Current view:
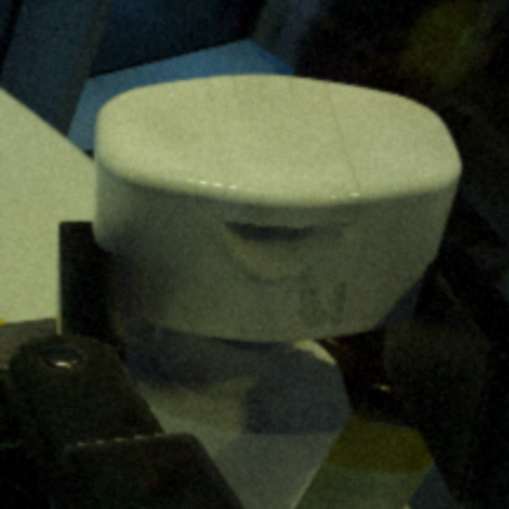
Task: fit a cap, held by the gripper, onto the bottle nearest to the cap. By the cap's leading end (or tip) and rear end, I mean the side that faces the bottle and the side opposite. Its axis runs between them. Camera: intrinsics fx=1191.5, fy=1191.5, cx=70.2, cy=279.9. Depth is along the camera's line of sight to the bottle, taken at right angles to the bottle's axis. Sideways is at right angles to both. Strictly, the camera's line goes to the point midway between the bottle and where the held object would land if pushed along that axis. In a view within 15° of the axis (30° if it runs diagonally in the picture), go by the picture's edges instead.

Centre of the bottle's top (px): (232, 307)
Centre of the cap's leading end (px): (254, 270)
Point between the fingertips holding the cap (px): (247, 288)
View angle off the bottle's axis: 56°
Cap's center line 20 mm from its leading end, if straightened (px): (311, 153)
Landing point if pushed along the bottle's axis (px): (230, 319)
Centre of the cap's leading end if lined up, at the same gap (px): (256, 258)
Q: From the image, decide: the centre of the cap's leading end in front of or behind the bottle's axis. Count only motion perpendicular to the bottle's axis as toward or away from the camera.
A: In front
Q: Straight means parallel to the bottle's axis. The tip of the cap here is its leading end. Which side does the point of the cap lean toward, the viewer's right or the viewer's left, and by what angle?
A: The viewer's right, 13°
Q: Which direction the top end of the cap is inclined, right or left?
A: It is inclined to the left.
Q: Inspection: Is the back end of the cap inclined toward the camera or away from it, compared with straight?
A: The back end is inclined 7° toward the camera.
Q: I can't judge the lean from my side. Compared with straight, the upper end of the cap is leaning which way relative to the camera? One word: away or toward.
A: toward
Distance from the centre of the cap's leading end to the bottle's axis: 3.2 mm
